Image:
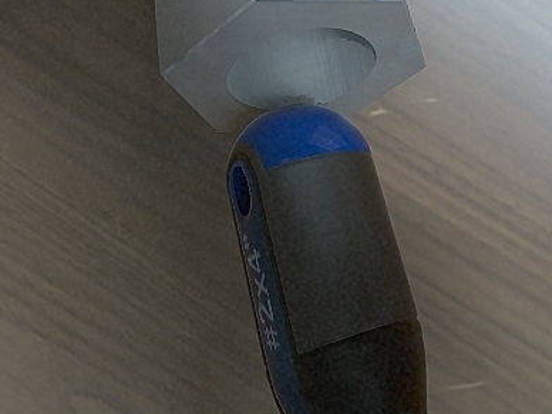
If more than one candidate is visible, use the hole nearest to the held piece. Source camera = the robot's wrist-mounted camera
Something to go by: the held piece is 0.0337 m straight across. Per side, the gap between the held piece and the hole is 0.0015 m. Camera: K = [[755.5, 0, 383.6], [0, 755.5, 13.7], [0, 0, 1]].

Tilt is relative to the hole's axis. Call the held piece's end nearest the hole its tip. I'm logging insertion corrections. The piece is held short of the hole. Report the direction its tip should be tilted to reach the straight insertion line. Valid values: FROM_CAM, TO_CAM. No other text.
FROM_CAM
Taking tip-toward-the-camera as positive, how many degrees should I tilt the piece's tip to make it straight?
-10 degrees
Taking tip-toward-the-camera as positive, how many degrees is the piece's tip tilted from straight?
10 degrees
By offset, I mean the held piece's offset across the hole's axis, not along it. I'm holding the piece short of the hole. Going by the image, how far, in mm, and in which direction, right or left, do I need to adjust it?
5.9 mm, right
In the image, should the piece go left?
No
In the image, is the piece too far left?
Yes
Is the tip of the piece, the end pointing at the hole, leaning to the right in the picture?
No
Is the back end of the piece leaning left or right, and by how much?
Right, 3°
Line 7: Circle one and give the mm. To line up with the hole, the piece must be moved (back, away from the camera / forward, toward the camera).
Forward, toward the camera, 1.8 mm
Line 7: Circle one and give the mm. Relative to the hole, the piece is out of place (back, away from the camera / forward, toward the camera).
Back, away from the camera, 1.8 mm
